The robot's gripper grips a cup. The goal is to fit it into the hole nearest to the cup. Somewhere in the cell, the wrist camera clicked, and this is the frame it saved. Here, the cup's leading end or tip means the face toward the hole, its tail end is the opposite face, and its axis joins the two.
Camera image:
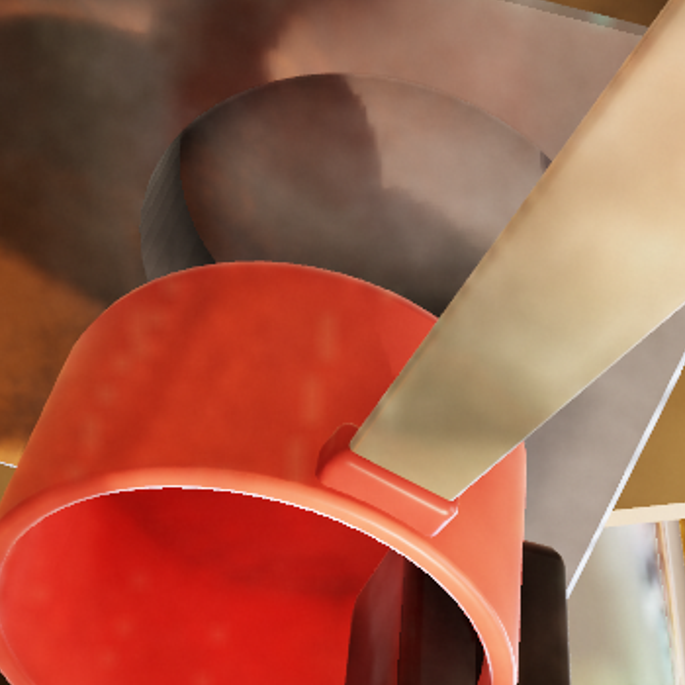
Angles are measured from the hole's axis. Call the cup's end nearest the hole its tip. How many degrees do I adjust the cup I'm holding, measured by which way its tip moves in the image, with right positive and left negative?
3°
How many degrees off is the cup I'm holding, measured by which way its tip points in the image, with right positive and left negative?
-3°
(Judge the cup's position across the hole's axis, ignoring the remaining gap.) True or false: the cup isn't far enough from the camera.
False
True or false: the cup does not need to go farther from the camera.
True
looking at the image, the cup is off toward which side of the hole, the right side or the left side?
the left side
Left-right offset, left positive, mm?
2.9 mm
